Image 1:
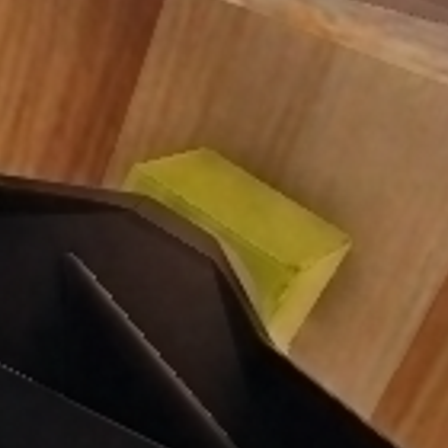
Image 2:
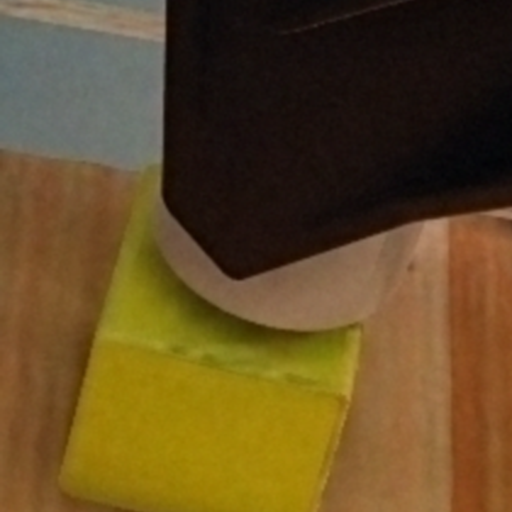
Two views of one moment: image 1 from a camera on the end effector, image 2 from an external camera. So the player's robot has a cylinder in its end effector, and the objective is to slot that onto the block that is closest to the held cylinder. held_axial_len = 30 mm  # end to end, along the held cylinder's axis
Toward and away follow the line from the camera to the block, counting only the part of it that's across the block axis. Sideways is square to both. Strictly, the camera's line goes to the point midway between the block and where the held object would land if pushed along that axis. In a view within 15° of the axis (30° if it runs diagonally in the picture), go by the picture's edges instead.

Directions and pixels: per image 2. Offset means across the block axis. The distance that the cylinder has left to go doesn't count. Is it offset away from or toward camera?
Away

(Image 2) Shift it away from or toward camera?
Toward

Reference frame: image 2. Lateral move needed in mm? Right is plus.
-2.3 mm

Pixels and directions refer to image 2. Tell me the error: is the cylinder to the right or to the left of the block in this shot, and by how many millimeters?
To the right, 2.3 millimeters

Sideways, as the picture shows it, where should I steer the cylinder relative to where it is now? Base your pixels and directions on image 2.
Further left
